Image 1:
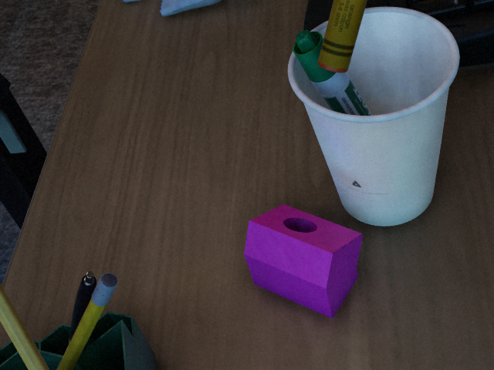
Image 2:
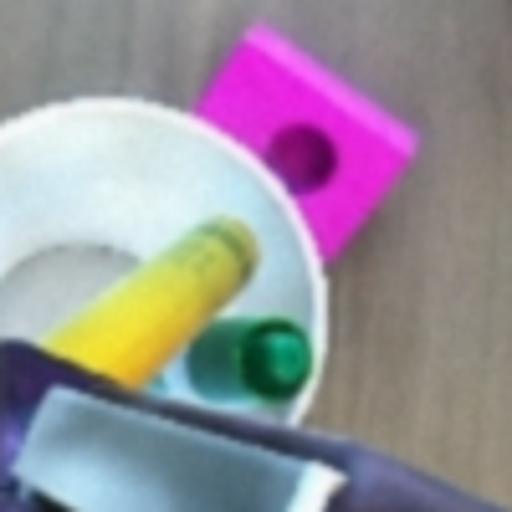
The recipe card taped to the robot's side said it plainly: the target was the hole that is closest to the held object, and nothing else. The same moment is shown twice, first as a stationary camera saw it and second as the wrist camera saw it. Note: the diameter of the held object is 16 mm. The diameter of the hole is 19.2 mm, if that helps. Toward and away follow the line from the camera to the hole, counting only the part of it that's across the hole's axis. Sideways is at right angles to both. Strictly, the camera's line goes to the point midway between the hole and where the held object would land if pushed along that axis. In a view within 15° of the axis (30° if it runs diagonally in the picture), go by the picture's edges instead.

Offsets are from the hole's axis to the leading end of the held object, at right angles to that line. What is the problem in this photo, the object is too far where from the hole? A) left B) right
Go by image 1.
B
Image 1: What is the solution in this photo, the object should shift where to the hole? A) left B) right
A
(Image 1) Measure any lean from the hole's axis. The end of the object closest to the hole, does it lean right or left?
It leans left.
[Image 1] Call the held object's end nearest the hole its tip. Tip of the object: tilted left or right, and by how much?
Left by 5°
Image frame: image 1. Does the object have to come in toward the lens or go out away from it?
out
